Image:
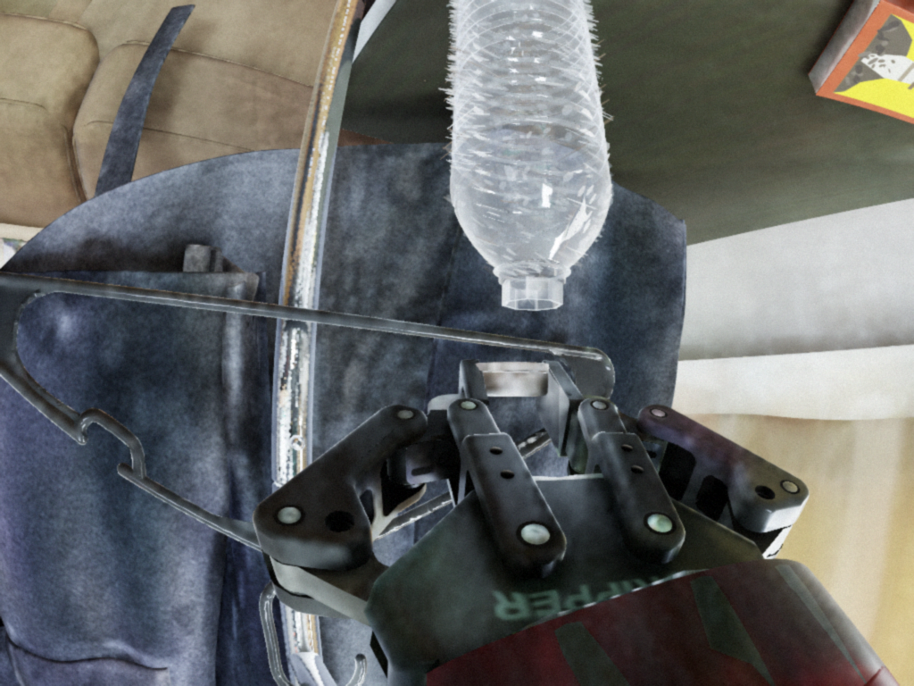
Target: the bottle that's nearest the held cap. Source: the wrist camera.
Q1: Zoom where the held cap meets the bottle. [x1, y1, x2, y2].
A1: [460, 270, 610, 420]
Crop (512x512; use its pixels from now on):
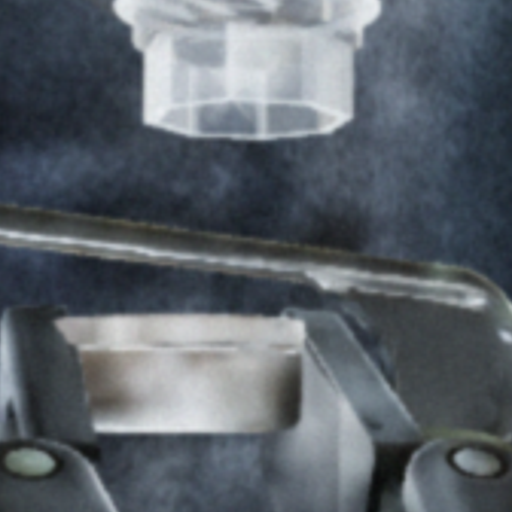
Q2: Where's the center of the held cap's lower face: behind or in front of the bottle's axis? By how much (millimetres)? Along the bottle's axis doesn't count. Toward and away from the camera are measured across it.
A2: 5.0 mm behind
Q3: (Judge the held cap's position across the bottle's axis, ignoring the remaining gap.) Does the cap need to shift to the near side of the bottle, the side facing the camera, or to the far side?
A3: near
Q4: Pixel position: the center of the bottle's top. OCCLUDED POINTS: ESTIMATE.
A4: (247, 119)
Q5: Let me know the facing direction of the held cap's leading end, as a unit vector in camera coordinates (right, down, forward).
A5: [0.01, -0.99, 0.10]
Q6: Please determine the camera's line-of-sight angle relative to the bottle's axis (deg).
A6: 79
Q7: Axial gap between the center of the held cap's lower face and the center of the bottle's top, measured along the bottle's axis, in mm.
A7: 21.9 mm
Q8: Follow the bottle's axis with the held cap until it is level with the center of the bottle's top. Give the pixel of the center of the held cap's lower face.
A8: (180, 127)
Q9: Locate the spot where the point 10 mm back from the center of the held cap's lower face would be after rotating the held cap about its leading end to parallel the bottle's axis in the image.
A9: (174, 412)
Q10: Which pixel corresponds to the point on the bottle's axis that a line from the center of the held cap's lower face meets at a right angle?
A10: (245, 320)
